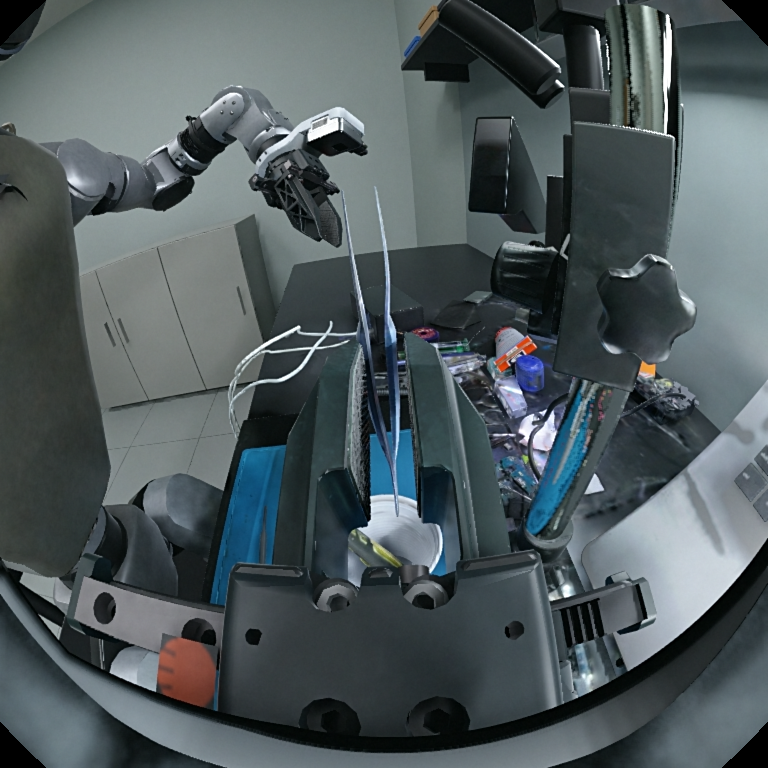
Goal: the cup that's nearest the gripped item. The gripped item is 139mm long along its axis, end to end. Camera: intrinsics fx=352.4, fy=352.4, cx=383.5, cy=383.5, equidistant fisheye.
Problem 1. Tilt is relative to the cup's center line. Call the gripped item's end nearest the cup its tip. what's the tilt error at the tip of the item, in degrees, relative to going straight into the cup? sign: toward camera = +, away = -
-4°

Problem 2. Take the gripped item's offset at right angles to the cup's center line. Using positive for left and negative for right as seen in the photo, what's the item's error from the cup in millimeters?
-10.5 mm

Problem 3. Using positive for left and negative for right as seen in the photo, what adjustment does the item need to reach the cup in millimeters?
+10.5 mm

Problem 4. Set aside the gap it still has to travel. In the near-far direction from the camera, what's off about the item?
It's too near the camera.
